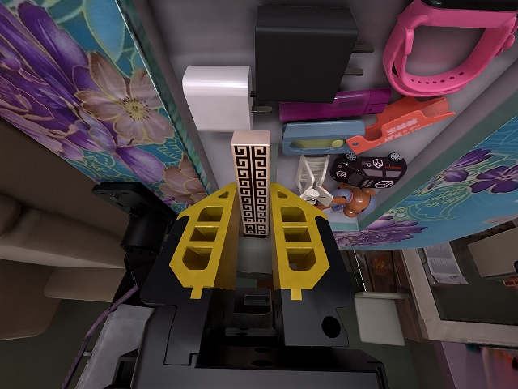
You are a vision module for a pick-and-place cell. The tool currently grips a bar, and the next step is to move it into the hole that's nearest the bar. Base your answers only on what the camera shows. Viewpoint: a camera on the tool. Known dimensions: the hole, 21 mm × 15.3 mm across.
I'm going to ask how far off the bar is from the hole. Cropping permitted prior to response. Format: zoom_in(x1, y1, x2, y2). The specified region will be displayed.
zoom_in(200, 160, 310, 270)
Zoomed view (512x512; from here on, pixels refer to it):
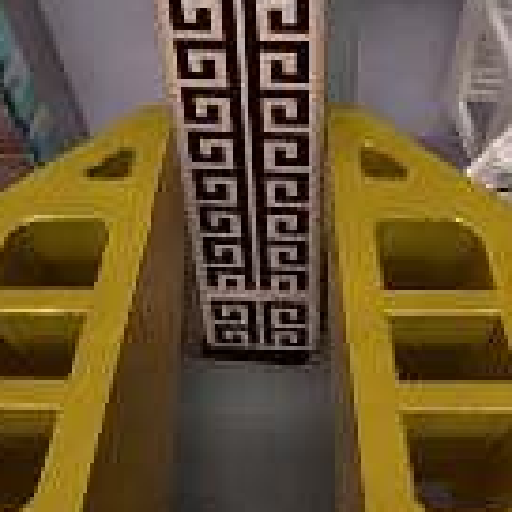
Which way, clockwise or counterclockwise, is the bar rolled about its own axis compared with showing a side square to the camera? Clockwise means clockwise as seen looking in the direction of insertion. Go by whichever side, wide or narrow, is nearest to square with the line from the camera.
Clockwise
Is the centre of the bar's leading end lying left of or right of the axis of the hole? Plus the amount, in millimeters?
Right, 2.1 mm
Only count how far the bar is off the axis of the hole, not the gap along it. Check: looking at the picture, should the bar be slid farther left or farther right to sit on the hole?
Farther left
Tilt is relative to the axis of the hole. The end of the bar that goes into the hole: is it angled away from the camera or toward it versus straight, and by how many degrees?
Toward the camera, 12°
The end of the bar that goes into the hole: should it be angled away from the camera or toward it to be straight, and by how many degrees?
Away from the camera, 12°
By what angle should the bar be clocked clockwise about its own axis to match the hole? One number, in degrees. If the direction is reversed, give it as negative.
+2
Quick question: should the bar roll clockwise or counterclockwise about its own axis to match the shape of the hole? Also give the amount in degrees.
Clockwise, 2 degrees
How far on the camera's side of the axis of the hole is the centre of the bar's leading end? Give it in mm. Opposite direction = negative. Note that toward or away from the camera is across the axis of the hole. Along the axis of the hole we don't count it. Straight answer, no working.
+1.6
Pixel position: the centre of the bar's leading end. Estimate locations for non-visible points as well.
[263, 319]
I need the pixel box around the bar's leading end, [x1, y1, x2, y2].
[206, 285, 318, 354]
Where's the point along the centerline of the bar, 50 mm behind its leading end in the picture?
[250, 106]
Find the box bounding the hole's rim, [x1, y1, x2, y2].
[183, 271, 315, 366]
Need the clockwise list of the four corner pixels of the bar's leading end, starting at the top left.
[214, 285], [318, 289], [315, 354], [206, 350]
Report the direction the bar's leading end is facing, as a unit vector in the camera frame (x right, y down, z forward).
[0.02, 0.66, 0.75]
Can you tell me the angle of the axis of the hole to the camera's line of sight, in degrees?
19 degrees
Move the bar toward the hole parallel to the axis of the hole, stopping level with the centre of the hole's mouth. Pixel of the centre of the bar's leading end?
[264, 325]
